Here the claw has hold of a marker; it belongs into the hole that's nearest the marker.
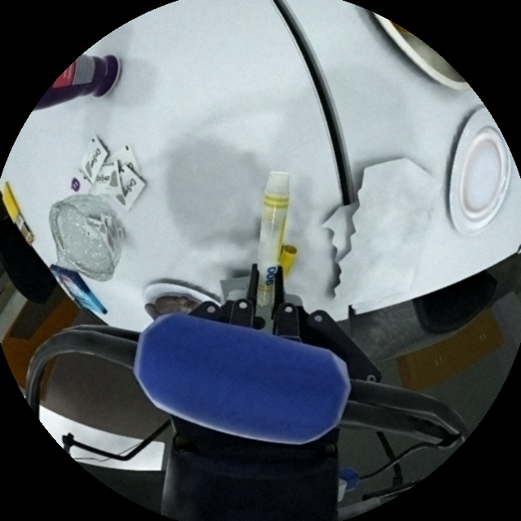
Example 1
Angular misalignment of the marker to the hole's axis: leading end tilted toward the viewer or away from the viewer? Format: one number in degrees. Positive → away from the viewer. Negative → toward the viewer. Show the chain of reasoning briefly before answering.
Leading end at (262, 306)
50 mm back along its center line: (268, 260)
If it were straight, that would be at (273, 267)
The difference has a component of 5.3 px away from the viewer
At about 0.97 px/mm, that's 5.3 / 0.97 = 5.5 mm
Its tail end leans asin(5.5 / 50) = 6° that way, so its leading end points toward the viewer
Final answer: -6
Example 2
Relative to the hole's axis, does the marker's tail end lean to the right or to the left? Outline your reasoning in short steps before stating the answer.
Leading end at (262, 306)
50 mm back along its center line: (268, 260)
If it were straight, that would be at (273, 267)
The difference has a component of 6.3 px to the left
At about 1.42 px/mm, that's 6.3 / 1.42 = 4.4 mm
Its tail end leans asin(4.4 / 50) = 5° that way, so its leading end points to the right
Final answer: Left
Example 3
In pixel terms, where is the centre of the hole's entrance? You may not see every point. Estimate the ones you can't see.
(257, 322)
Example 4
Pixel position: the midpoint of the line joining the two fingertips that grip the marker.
(266, 273)
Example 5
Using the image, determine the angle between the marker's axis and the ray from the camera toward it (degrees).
40 degrees
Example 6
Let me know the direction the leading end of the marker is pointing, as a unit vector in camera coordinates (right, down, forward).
[-0.08, 0.81, 0.59]
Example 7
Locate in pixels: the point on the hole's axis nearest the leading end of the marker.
(262, 306)
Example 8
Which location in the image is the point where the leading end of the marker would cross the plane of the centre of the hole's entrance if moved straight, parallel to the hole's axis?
(257, 322)
